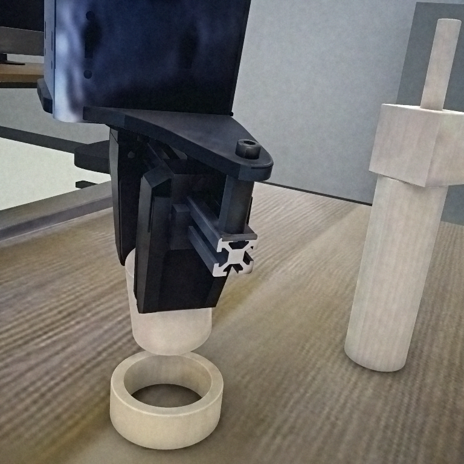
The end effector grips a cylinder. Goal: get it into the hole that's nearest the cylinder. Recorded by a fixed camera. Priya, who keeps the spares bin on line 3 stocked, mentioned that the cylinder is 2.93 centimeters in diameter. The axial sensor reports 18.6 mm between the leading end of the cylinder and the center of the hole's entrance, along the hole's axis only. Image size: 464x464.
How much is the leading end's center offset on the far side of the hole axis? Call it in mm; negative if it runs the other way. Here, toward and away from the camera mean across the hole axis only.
5

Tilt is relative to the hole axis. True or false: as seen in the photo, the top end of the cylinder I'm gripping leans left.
True

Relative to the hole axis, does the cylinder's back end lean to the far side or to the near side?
Near side

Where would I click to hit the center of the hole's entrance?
(168,377)

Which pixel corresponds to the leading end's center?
(172,327)

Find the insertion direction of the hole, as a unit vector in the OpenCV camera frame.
[-0.10, 0.94, 0.32]

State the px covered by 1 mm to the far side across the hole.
1.6

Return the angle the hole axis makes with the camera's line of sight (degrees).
54.6 degrees

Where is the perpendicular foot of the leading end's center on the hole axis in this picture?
(171,334)
